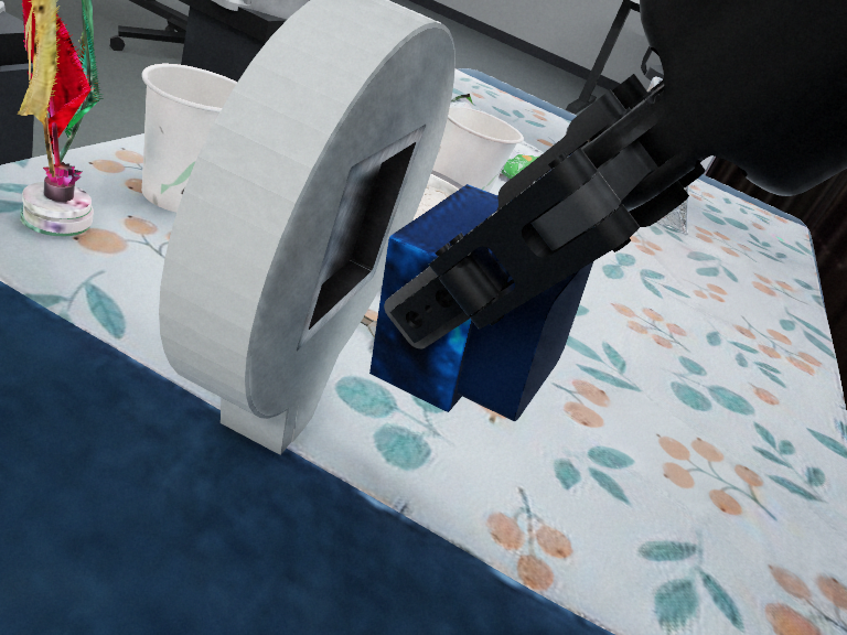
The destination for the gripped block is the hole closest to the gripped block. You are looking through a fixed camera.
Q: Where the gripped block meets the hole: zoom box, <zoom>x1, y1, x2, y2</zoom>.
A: <zoom>270, 30, 640, 400</zoom>
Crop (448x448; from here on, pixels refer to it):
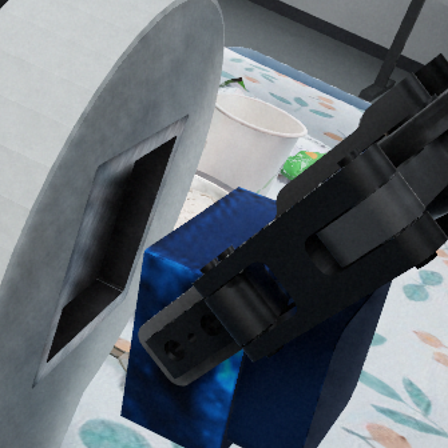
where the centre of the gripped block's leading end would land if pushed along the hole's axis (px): (110,265)
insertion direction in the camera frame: [-0.89, -0.44, 0.12]
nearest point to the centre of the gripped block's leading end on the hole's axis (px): (186,279)
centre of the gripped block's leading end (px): (181,299)
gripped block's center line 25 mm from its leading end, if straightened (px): (248,331)
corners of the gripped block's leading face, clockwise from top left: (144,250), (239,185), (208,335), (120,417)
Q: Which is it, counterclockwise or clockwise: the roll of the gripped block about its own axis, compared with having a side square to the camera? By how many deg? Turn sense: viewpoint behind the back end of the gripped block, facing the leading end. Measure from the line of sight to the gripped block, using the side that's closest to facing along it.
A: 34° counterclockwise
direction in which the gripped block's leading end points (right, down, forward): [-0.86, -0.39, 0.32]
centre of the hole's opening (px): (114,245)
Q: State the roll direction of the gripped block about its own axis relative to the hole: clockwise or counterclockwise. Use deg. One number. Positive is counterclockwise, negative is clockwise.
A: 6
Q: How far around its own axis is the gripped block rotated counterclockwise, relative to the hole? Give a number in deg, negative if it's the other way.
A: 6
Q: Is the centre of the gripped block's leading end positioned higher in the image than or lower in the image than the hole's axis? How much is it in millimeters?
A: 6.5 mm lower
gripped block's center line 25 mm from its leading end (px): (247,327)
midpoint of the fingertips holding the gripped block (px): (217,307)
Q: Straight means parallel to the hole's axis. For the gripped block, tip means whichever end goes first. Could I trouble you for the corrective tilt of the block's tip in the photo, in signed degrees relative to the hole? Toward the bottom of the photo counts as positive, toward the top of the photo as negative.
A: -2°
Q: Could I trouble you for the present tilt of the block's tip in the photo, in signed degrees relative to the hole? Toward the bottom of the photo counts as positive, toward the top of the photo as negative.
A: +2°
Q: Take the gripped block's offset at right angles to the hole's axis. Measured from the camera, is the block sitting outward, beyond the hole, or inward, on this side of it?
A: Outward
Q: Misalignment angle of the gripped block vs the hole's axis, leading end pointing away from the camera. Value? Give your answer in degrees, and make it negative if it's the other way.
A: 12
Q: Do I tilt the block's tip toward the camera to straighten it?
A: Yes.
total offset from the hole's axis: 10.0 mm
